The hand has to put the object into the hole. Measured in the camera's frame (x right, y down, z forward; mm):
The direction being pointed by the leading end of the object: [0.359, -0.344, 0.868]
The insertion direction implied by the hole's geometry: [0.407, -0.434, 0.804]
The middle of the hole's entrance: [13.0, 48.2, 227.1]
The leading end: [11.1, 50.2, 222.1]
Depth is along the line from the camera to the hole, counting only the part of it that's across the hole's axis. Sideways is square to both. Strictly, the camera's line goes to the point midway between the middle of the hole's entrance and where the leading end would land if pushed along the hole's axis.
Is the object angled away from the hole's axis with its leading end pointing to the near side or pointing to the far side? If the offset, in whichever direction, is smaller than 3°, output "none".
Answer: far side
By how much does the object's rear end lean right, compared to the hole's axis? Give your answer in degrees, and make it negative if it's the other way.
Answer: 0.3
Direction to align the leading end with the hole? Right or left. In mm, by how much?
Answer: left, 0.2 mm
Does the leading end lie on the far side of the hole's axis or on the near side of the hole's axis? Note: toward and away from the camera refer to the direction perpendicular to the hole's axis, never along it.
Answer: near side
